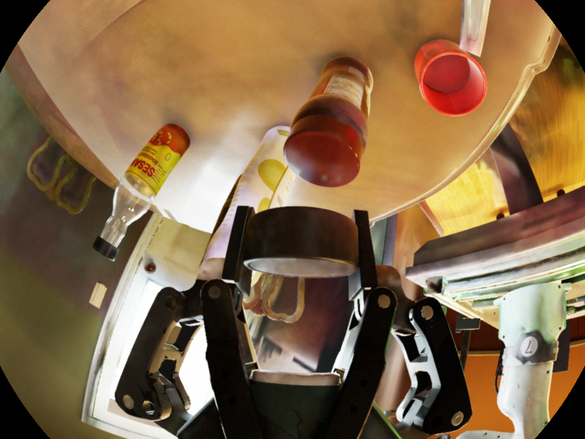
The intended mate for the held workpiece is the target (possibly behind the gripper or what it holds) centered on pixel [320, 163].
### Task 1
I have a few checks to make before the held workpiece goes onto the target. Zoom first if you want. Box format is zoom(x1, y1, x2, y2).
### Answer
zoom(190, 80, 400, 290)
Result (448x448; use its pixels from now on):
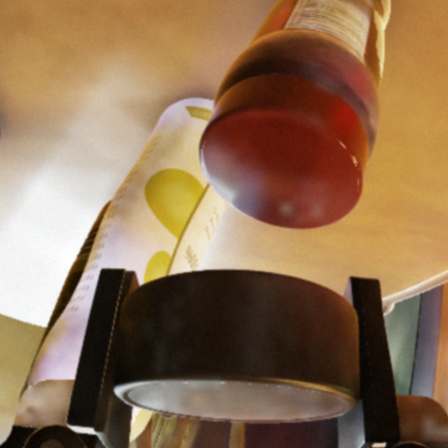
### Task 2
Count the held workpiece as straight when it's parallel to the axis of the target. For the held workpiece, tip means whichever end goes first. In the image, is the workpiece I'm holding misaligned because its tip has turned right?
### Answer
No
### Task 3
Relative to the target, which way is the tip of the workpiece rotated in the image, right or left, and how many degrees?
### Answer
Left, 15 degrees
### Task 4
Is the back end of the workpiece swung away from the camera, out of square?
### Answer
Yes
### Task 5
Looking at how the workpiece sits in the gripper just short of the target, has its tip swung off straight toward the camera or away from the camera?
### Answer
Its tip has swung 5° toward the camera.
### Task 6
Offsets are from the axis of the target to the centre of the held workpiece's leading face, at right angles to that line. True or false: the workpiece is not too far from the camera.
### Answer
False
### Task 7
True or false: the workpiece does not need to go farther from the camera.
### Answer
True
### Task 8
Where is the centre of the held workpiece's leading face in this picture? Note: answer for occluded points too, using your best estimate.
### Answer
[239, 318]
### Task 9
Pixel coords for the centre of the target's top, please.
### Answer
[278, 177]
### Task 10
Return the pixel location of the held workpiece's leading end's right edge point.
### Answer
[352, 326]
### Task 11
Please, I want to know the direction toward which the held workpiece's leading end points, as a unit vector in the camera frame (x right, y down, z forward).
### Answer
[0.05, -0.93, 0.38]
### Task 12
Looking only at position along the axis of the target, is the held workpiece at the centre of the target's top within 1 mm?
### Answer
No
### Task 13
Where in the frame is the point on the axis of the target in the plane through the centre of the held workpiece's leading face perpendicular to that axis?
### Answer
[238, 302]
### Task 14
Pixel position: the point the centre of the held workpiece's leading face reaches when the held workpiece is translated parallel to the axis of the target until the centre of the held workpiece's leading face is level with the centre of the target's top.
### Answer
[278, 197]
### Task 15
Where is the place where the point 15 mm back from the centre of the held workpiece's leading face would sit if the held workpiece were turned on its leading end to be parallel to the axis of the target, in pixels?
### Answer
[219, 383]
